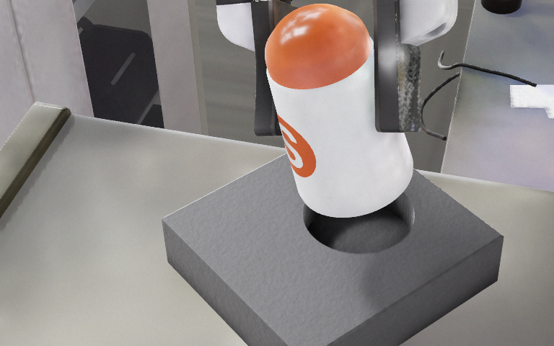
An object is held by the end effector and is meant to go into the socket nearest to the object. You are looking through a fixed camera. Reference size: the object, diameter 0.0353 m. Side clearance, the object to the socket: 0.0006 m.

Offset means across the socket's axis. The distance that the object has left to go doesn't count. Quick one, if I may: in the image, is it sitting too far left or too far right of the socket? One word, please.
left
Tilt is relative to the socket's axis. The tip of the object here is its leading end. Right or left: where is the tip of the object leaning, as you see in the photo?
right
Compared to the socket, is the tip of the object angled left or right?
Right.
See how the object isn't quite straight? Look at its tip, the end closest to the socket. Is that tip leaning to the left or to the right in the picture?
Right
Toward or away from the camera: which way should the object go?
Away from the camera
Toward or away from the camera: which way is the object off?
Toward the camera
